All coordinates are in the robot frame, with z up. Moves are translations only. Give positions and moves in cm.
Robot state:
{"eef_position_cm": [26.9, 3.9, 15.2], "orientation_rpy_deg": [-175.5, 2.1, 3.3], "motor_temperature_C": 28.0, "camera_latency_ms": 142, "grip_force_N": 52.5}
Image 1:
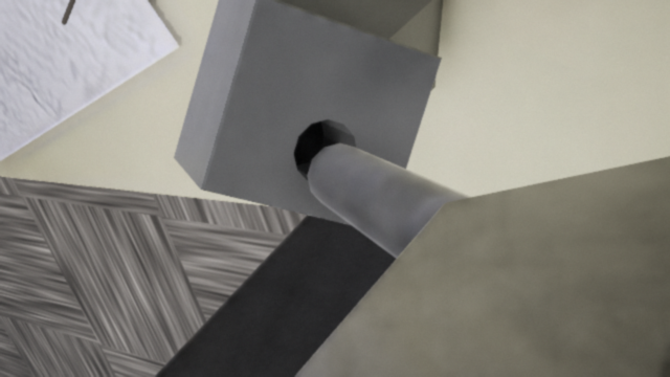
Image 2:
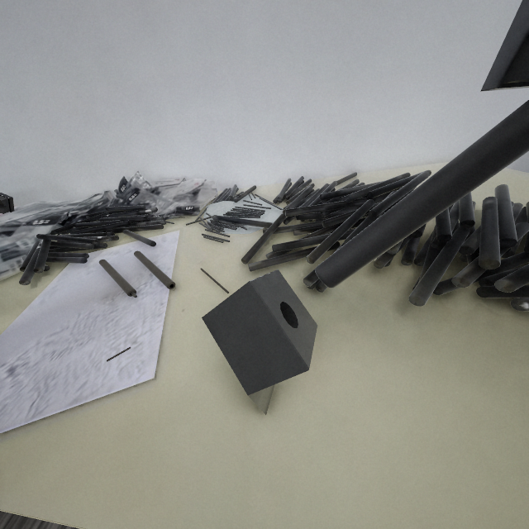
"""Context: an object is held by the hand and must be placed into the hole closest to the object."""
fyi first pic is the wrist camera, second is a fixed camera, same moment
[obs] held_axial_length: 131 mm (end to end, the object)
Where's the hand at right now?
[26.9, 3.9, 15.2]
